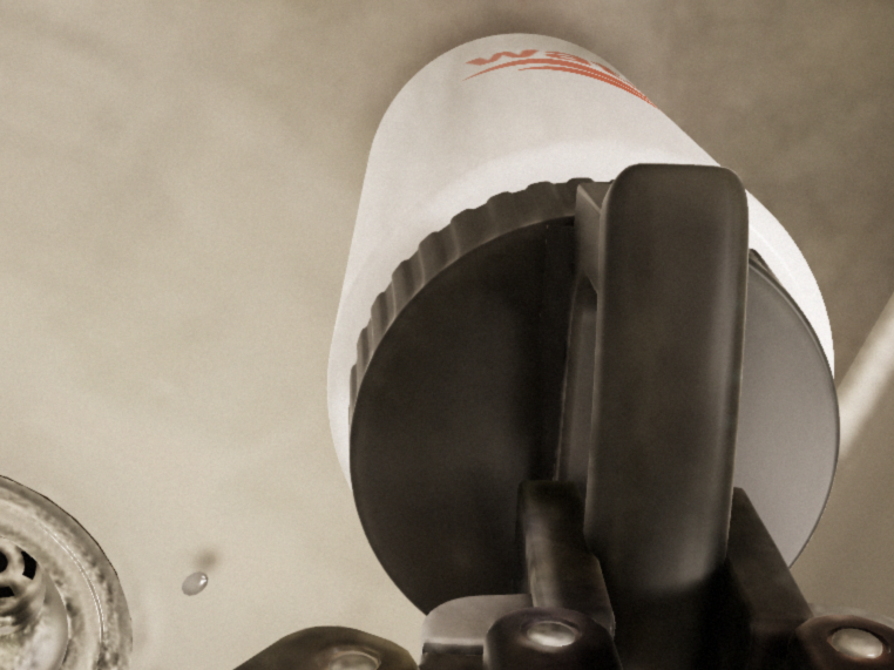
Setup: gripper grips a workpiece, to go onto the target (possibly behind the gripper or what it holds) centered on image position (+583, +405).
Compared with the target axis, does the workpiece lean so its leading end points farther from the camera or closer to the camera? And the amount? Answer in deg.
Closer, 1 deg
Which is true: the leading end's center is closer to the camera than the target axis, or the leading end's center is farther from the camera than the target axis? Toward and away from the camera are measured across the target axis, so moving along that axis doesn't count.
Closer
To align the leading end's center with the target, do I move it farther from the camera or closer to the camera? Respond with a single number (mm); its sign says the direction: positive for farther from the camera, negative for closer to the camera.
12.6
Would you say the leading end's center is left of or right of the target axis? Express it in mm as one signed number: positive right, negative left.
-0.9
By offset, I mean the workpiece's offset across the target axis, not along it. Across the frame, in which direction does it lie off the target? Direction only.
left
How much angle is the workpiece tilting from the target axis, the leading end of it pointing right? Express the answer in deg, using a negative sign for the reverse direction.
-1
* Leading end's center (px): (576, 403)
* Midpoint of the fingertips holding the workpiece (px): (620, 554)
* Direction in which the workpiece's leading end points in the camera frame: [-0.03, -0.38, 0.93]
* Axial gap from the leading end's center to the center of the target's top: 31.2 mm
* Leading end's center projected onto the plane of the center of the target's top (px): (558, 341)
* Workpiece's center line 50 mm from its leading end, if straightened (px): (620, 547)
